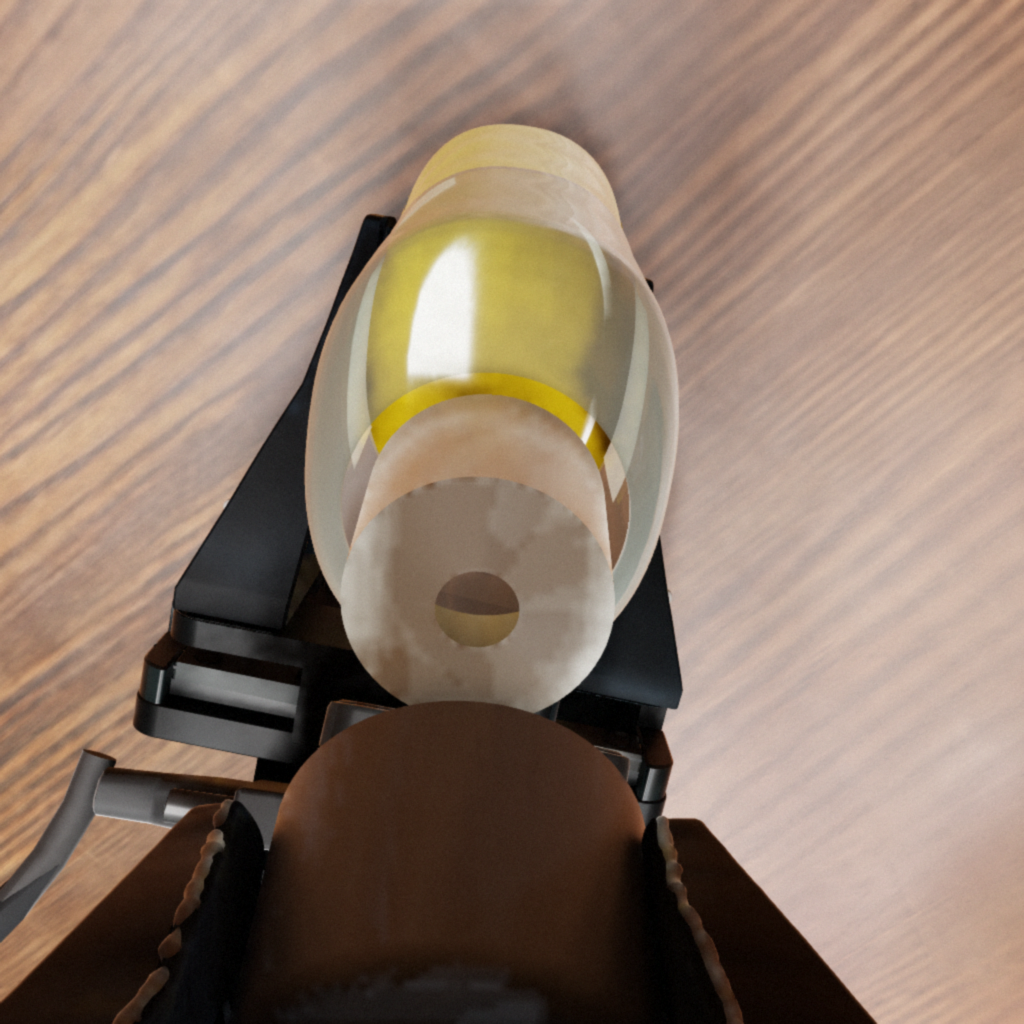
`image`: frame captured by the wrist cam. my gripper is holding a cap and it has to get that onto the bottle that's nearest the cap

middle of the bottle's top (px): (477, 609)
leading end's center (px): (461, 852)
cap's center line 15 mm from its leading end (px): (452, 992)
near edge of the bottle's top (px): (488, 479)
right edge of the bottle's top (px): (616, 621)
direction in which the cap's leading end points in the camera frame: [0.01, -0.46, 0.89]
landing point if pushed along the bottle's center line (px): (469, 745)
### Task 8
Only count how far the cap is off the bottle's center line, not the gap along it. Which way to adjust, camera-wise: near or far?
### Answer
Near.
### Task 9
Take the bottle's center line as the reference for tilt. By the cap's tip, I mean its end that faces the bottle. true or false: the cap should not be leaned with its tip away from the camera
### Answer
false
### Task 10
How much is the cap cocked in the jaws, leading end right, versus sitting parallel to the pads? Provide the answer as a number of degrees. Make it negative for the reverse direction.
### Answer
-0.3
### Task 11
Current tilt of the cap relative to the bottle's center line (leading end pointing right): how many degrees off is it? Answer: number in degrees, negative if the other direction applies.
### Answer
-0.9
